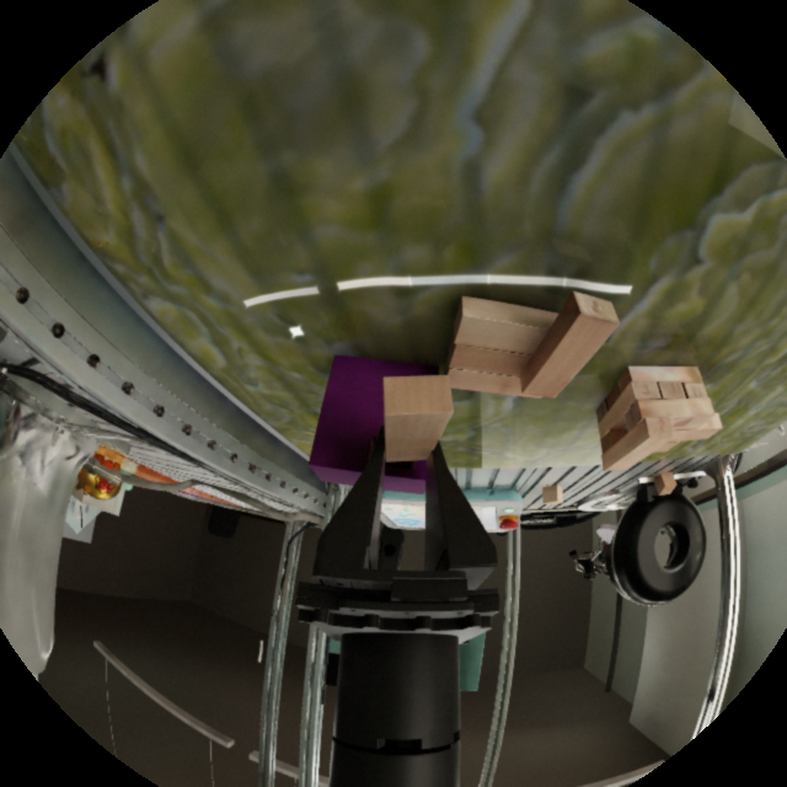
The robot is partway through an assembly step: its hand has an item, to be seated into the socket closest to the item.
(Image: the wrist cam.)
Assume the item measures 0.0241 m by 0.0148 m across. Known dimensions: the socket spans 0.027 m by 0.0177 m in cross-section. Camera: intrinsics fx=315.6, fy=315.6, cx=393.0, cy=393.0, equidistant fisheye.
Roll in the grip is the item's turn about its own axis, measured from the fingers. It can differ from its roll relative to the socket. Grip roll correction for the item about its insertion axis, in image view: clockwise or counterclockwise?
clockwise
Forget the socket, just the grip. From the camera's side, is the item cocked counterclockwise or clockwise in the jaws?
counterclockwise
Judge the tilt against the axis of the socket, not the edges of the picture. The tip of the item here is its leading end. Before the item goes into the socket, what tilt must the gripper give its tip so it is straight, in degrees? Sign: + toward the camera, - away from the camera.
+4°
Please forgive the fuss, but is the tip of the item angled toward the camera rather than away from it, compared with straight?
No
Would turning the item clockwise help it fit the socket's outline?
Yes.
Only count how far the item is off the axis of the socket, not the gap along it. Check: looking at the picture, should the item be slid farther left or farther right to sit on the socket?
Farther left
